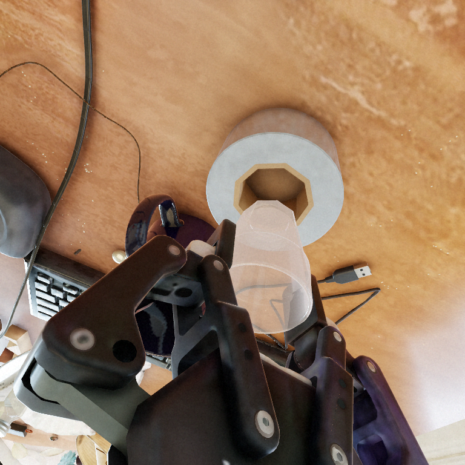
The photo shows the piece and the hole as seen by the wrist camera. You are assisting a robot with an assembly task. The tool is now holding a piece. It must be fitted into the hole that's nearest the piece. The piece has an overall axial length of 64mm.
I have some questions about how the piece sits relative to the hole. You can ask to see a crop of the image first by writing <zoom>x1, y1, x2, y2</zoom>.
<zoom>160, 140, 350, 330</zoom>
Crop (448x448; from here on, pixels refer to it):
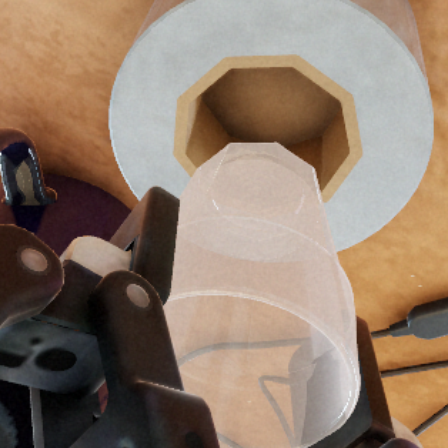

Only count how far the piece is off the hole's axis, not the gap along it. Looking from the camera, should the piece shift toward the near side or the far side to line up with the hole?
Near side

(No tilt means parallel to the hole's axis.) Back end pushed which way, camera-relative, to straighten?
Toward the camera.

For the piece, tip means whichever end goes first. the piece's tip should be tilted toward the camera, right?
no

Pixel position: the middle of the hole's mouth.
(265, 140)

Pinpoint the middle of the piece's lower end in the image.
(256, 192)

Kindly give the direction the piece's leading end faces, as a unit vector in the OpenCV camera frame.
[0.17, -0.62, 0.77]

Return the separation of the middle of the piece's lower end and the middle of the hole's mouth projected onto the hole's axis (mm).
23 mm

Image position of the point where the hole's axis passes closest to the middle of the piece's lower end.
(258, 186)

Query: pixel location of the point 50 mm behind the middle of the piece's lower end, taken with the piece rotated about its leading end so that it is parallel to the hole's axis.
(236, 327)

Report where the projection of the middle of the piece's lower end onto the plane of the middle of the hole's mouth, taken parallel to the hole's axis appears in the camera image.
(263, 146)
